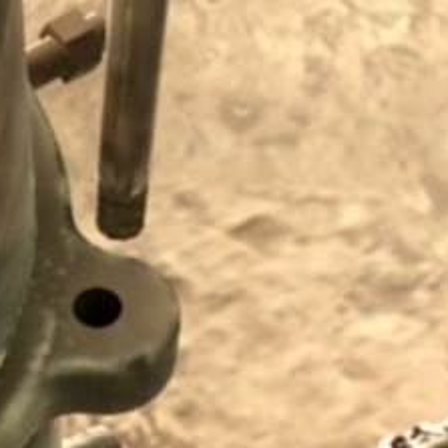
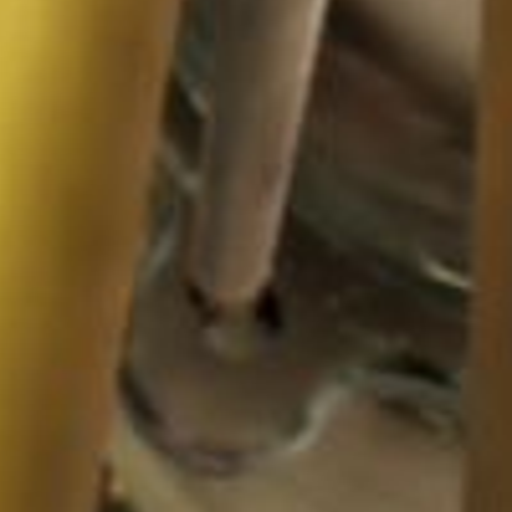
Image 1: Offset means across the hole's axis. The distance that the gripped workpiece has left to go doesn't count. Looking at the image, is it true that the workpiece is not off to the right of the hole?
No
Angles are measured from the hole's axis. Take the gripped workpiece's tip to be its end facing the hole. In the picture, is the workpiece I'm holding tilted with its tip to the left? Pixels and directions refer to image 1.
Yes
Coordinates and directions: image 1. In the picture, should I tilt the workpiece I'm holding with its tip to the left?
No
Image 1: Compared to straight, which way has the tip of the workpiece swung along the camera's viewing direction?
Toward the camera
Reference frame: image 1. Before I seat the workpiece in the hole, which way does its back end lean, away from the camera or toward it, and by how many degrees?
Away from the camera, by 1.6 degrees.
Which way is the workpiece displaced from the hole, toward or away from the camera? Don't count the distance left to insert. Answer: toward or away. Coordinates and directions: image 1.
toward
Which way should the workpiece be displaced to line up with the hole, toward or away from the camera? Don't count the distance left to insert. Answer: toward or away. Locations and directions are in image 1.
away
